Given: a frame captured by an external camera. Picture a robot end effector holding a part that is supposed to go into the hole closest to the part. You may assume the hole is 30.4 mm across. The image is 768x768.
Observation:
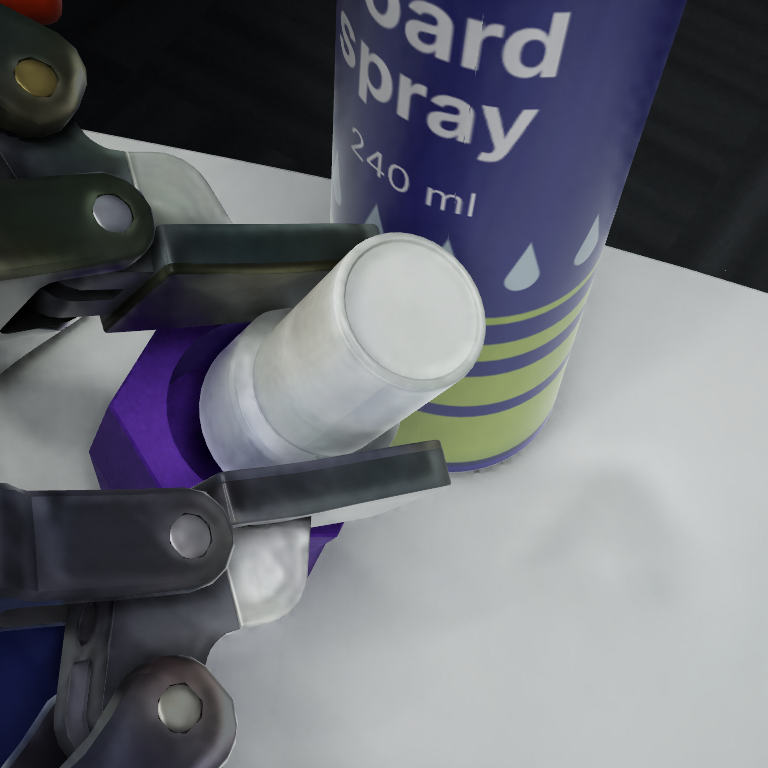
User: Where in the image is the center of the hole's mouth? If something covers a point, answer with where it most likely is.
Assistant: x=260, y=409

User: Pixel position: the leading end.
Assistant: x=285, y=416

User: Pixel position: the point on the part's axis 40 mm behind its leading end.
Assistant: x=391, y=329

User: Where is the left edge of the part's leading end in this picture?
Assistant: x=197, y=404

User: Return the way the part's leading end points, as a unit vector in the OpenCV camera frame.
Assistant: [-0.42, 0.31, 0.86]

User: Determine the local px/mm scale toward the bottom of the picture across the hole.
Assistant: 5.9

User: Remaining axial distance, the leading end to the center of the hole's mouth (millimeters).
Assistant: 3 mm

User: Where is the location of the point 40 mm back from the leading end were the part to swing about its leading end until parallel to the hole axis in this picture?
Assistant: x=365, y=331

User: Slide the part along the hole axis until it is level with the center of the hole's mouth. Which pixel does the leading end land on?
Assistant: x=281, y=420

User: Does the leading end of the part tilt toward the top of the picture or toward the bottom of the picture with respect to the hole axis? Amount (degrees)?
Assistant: Down, 1°

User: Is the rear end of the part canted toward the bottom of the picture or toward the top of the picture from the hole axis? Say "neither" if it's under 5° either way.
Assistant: neither

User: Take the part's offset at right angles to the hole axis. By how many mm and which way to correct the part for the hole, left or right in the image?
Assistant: 4 mm left

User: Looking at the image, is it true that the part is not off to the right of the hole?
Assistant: No

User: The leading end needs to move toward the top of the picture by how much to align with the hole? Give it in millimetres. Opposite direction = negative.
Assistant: 2

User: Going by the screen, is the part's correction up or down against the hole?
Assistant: The correction is up on the screen.

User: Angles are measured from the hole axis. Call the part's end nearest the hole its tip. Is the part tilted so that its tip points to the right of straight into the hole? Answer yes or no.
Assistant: no
